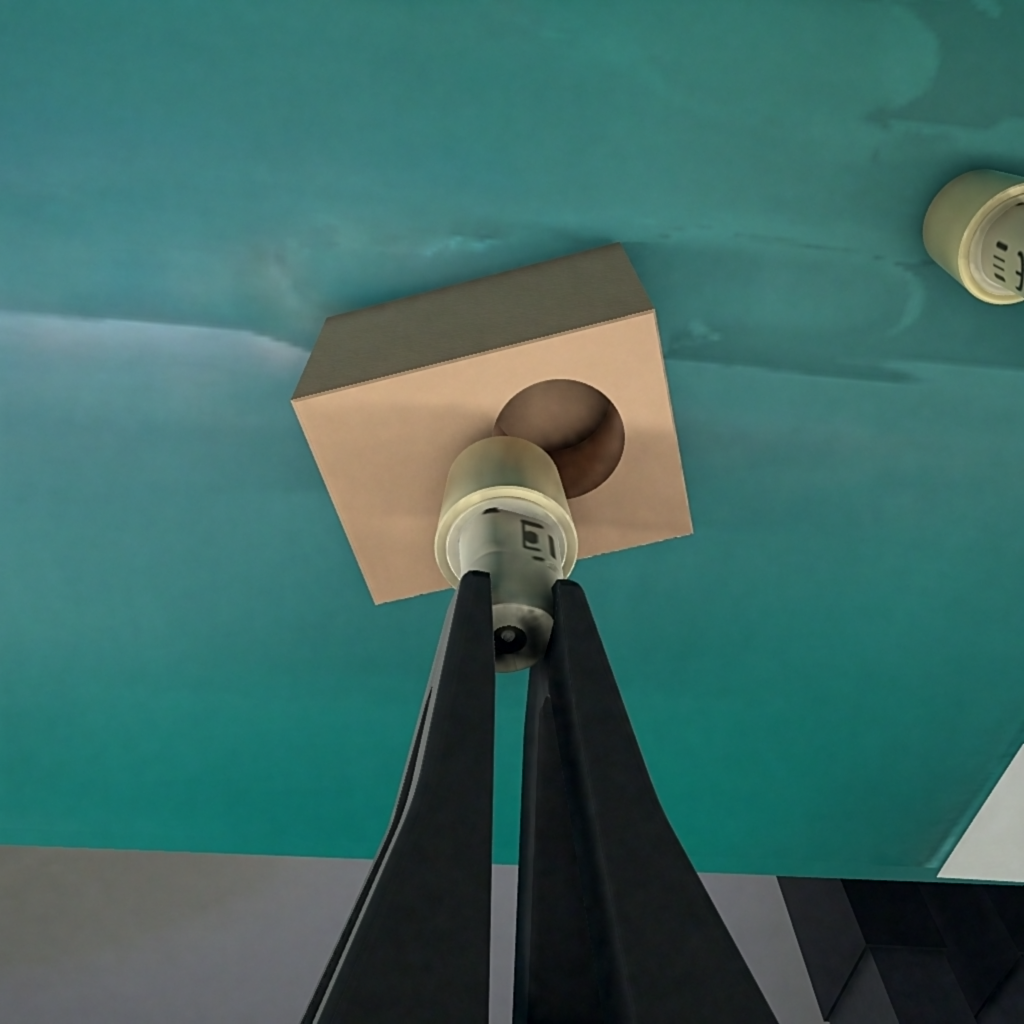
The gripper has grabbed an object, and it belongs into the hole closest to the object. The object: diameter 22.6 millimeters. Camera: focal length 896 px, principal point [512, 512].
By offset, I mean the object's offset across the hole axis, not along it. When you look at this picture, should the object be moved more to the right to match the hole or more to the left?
right

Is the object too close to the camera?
No.
